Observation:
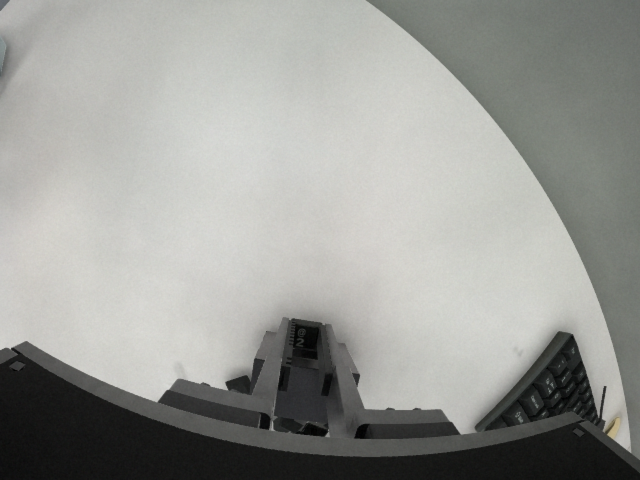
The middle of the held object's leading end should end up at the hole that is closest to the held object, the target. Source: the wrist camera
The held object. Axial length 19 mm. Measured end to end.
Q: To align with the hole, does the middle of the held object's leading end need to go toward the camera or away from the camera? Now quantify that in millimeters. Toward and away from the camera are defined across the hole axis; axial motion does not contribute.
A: away, 0.1 mm
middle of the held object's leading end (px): [302, 350]
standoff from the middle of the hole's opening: 1.2 mm
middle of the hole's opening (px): [308, 353]
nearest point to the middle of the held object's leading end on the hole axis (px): [308, 351]
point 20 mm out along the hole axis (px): [314, 321]
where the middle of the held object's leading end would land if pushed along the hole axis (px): [301, 352]
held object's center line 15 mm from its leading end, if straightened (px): [306, 326]
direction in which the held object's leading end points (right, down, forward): [-0.17, 0.99, 0.02]
